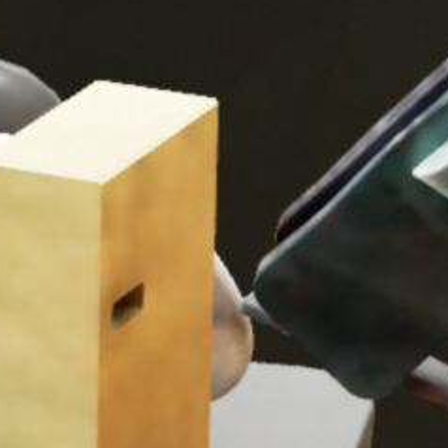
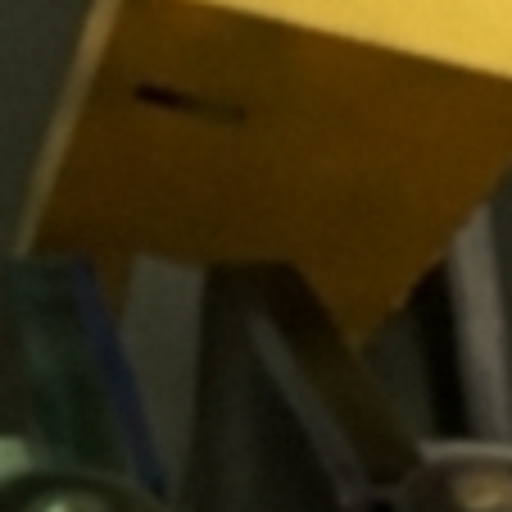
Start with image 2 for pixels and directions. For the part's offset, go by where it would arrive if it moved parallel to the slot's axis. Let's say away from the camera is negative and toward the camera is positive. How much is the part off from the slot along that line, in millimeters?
+3.6 mm
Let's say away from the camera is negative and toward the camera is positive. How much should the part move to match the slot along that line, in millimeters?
-3.6 mm
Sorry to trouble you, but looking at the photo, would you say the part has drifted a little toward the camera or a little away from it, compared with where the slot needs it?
toward
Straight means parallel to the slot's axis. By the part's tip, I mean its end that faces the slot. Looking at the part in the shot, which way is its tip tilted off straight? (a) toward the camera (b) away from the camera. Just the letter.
a
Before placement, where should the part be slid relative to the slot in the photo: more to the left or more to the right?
It should be slid more to the left.
